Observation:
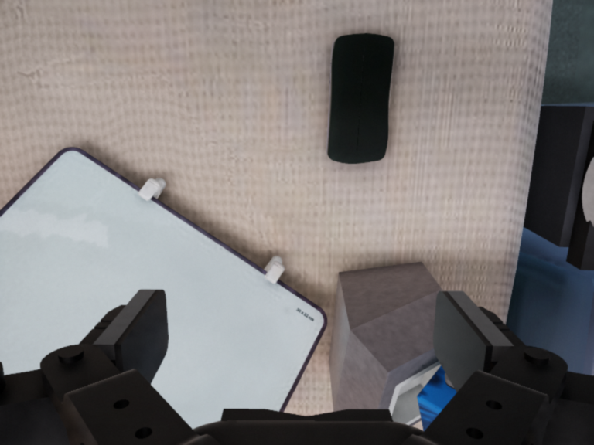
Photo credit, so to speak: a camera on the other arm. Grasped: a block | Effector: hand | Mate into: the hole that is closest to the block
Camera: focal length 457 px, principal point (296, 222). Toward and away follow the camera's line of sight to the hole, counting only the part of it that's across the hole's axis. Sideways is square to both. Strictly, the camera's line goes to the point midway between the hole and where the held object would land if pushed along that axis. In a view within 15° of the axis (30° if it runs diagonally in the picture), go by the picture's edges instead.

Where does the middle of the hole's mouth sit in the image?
(422, 394)
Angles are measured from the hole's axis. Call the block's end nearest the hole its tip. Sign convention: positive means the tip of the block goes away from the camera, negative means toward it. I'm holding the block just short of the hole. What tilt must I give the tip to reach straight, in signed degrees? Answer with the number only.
-7.2
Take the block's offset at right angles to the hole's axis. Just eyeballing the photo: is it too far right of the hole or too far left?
It's too far right.
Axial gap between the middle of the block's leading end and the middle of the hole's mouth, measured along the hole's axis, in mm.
17.6 mm
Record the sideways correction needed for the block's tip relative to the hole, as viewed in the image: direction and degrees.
Right, 18.0°
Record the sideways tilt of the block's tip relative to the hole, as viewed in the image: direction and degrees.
Left, 18.0°
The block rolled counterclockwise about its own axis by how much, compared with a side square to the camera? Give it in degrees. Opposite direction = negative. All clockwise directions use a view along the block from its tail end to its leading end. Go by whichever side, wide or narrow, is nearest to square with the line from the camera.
-32.4
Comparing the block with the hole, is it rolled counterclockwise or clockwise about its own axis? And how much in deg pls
11.6° counterclockwise
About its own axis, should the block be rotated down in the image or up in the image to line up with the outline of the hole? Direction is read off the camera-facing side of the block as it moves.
up
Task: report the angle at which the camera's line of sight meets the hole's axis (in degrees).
71.8
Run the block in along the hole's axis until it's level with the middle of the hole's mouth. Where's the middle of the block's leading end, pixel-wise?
(428, 377)
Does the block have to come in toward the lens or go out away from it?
out
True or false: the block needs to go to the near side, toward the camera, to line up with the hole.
False
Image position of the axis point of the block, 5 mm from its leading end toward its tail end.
(450, 397)
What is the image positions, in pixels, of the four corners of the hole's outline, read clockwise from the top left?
(401, 385), (461, 352), (440, 402), (384, 436)
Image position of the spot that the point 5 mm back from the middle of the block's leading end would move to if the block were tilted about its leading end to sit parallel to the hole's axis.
(449, 398)
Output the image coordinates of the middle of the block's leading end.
(444, 393)
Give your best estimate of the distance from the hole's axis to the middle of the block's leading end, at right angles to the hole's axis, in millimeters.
23.2
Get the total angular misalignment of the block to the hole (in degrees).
19.3
